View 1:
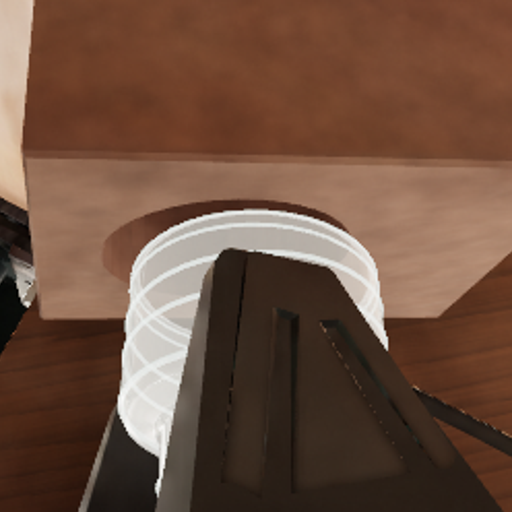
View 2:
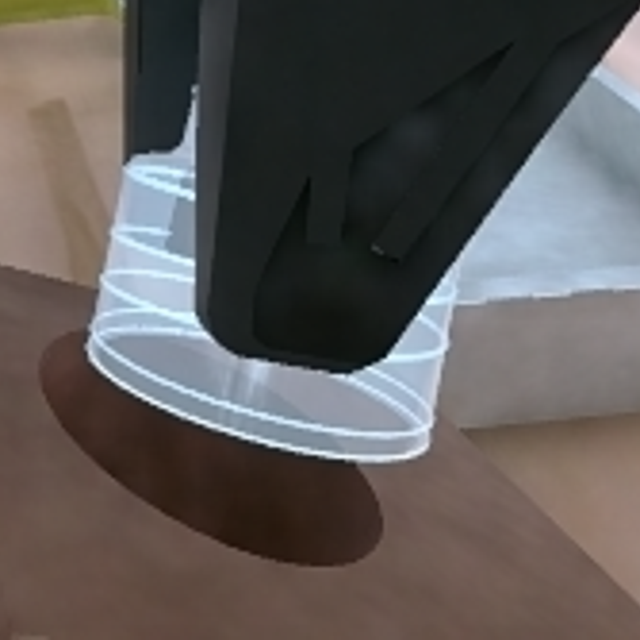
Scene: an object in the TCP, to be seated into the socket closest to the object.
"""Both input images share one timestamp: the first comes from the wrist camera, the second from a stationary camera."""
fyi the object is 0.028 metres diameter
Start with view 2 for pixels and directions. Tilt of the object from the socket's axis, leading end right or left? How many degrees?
Right, 12°
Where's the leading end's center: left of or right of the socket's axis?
Right
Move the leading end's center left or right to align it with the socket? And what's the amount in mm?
Left, 1.9 mm
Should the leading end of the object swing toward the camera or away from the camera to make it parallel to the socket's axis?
Away
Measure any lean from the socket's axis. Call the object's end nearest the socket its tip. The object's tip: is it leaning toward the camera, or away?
toward
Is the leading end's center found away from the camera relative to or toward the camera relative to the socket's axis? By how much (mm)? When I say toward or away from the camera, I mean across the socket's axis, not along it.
Away, 2.3 mm
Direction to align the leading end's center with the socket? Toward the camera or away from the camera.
Toward
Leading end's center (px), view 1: [253, 283]
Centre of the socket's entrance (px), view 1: [225, 254]
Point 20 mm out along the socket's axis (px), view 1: [237, 436]
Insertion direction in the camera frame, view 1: [-0.05, -0.84, 0.54]
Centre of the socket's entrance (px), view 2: [207, 428]
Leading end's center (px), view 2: [251, 387]
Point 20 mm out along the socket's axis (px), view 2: [303, 202]
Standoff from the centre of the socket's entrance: 3.9 mm
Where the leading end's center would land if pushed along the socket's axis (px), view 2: [233, 429]
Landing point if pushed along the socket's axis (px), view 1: [251, 251]
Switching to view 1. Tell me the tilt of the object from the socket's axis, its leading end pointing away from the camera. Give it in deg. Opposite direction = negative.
13
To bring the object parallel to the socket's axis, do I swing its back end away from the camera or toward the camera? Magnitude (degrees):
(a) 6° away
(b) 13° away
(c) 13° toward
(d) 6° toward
b
